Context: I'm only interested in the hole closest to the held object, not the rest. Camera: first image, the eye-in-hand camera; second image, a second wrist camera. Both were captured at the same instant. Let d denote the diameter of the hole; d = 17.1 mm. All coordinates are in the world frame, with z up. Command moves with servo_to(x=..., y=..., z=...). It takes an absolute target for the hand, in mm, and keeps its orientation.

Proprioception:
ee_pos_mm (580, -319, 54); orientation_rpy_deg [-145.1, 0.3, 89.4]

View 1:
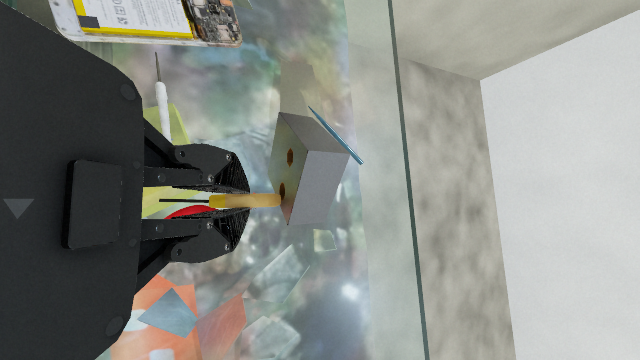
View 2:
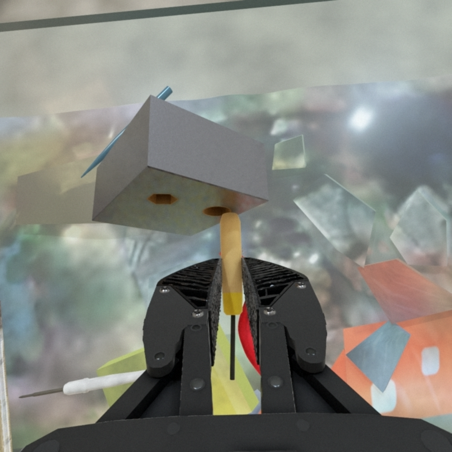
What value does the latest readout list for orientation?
[-145.1, 0.3, 89.4]

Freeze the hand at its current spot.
servo_to(x=580, y=-319, z=54)
